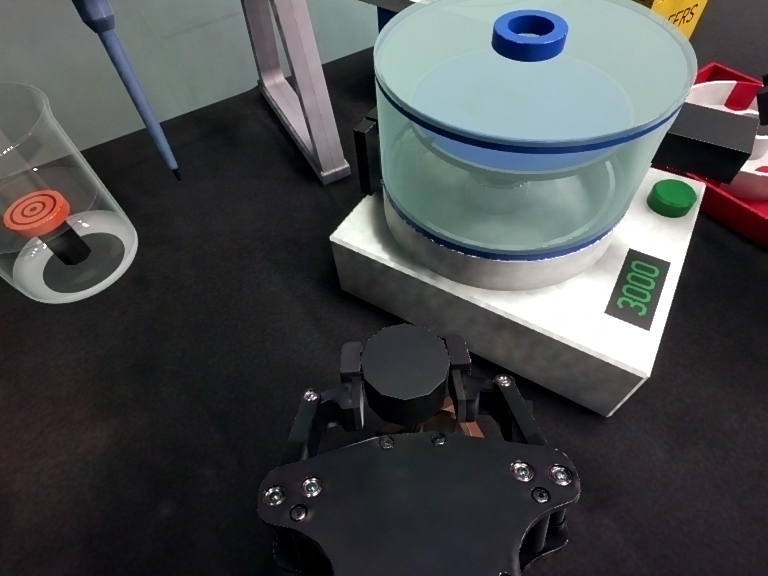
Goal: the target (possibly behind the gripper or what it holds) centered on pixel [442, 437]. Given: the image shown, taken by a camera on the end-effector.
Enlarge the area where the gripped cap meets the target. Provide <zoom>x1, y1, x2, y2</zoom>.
<zoom>320, 300, 510, 490</zoom>
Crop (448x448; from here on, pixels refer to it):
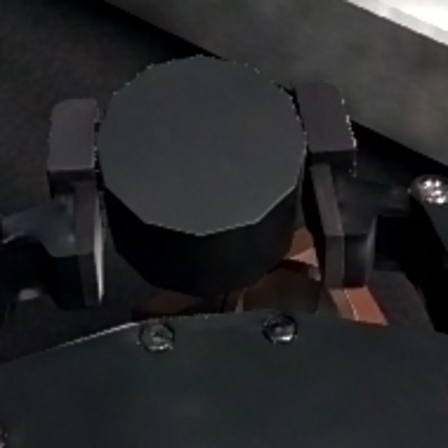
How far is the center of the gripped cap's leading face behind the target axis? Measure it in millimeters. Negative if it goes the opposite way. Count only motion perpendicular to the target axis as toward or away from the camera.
16
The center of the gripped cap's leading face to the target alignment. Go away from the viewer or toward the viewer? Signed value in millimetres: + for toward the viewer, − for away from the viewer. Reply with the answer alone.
16
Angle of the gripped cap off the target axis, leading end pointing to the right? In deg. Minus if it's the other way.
0.6
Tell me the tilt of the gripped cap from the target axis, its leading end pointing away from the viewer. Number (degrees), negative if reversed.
-6.2
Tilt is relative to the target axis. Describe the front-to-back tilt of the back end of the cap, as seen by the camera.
Leaning away from the camera
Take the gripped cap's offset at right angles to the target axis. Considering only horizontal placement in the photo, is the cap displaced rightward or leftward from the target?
It's displaced leftward.
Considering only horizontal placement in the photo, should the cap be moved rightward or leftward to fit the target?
It should be moved rightward.
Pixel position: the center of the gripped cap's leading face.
[202, 206]
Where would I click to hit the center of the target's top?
[287, 323]
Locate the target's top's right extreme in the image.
[358, 329]
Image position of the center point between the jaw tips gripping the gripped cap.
[197, 142]
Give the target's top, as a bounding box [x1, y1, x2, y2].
[219, 257, 357, 395]
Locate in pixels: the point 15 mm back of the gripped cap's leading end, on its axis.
[200, 161]
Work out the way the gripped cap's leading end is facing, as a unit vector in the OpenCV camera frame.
[0.05, 0.67, 0.74]
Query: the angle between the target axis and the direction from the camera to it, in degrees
18.0
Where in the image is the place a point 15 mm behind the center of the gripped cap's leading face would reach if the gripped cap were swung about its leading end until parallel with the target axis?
[200, 170]
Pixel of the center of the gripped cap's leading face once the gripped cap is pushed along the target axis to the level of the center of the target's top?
[203, 232]
